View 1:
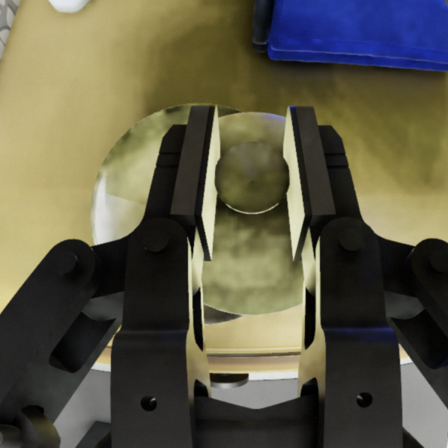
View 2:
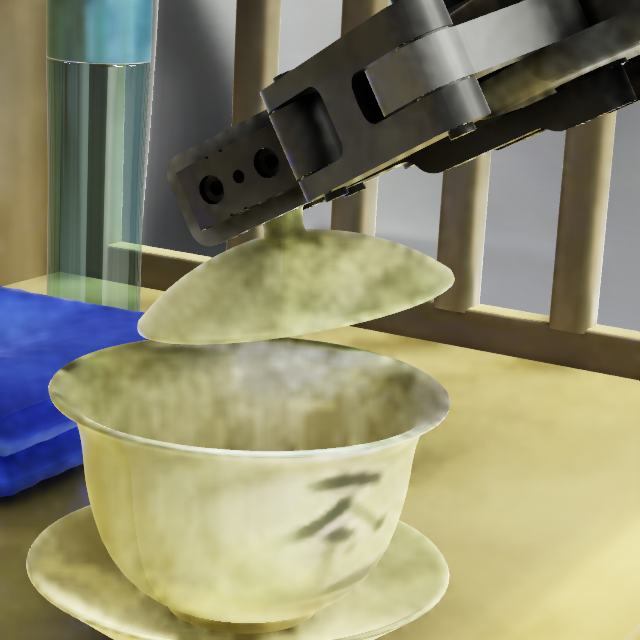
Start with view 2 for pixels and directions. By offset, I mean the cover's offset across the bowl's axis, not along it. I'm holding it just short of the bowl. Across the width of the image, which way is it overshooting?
To the right.

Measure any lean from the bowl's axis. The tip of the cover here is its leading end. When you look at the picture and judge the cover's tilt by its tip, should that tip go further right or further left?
The tip should go further left.

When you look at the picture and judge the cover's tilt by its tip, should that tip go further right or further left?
The tip should go further left.

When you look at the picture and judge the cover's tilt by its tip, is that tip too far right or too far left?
The tip is too far right.

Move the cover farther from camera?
No

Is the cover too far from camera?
Yes

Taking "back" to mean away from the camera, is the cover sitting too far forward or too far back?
too far back

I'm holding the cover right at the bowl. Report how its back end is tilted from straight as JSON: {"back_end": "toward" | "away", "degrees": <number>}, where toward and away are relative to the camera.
{"back_end": "away", "degrees": 2}

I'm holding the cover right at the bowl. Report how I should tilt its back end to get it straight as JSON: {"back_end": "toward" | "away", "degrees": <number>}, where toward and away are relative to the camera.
{"back_end": "toward", "degrees": 2}
